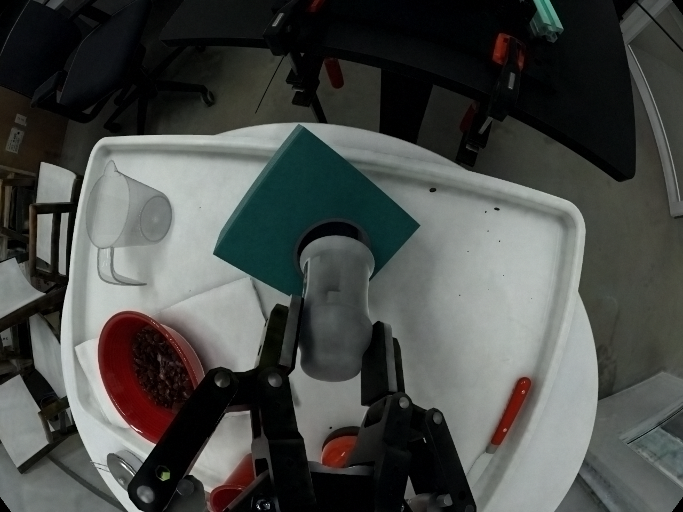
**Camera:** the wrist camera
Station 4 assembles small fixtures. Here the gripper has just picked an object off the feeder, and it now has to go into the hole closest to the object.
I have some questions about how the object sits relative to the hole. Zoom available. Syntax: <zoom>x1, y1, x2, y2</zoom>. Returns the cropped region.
<zoom>220, 140, 450, 370</zoom>
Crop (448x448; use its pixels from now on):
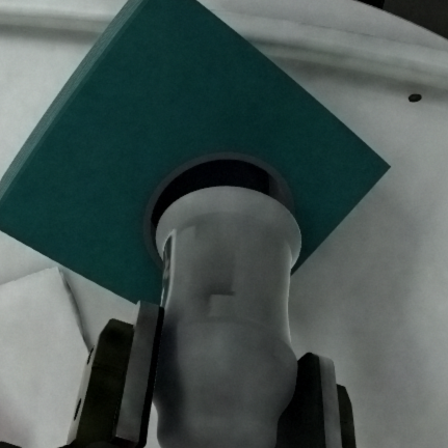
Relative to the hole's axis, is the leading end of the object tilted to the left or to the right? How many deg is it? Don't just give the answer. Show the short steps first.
Leading end at (228, 239)
50 mm back along its center line: (219, 381)
If it were straight, that would be at (273, 345)
The difference has a component of 65.3 px to the left
At about 4.08 px/mm, that's 65.3 / 4.08 = 16.0 mm
Its tail end leans asin(16.0 / 50) = 19° that way, so its leading end points to the right
Answer: right, 19 degrees
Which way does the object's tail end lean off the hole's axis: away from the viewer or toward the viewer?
away
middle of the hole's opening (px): (220, 224)
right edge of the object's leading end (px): (299, 227)
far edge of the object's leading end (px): (250, 284)
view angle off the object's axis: 46 degrees
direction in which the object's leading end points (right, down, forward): [0.03, -0.70, 0.72]
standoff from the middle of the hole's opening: 10.2 mm
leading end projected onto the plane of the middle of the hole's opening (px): (221, 224)
